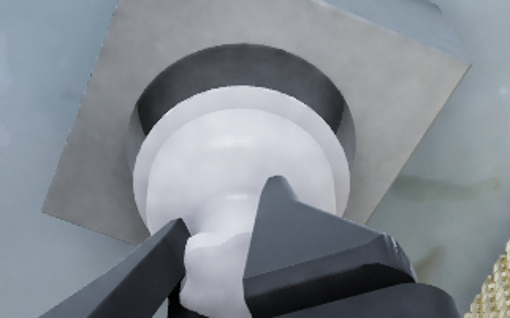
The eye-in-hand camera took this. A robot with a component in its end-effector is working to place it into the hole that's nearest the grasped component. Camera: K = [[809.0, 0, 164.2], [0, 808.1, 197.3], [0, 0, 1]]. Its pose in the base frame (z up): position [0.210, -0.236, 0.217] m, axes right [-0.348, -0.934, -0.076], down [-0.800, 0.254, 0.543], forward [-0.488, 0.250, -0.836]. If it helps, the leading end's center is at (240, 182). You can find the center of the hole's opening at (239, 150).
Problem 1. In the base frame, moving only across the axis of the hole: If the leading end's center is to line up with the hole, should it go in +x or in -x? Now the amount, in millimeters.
5.8 mm +x
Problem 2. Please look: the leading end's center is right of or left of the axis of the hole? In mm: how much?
0.1 mm right
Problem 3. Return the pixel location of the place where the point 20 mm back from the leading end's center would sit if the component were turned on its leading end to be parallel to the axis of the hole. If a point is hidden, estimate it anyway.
(240, 228)
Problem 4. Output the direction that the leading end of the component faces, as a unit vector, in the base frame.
[-0.03, 0.00, -1.00]
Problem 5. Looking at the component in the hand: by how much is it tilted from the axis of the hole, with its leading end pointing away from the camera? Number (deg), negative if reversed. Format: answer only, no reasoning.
2
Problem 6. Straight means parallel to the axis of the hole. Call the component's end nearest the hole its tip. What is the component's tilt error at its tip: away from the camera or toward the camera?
The tip is off by 2° away from the camera.
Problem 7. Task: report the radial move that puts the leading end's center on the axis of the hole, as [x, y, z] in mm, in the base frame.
[5.8, -1.7, 0.0]
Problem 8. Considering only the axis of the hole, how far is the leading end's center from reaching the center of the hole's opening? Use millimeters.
5.2 mm
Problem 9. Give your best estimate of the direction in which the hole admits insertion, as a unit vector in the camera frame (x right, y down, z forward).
[0.08, -0.54, 0.84]
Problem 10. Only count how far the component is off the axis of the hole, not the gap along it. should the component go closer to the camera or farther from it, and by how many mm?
closer to the camera, 6.0 mm
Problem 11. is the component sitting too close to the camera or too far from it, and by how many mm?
too far from the camera, 6.0 mm
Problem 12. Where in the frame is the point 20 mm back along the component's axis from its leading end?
(239, 226)
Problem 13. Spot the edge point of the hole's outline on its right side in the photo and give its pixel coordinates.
(356, 149)
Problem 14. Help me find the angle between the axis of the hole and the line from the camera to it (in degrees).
30
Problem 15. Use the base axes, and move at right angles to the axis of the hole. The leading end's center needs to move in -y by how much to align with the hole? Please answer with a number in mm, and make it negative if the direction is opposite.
1.7
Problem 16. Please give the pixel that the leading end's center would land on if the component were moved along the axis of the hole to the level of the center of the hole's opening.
(240, 171)
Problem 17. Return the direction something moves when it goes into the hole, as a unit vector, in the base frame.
[0.00, 0.00, -1.00]
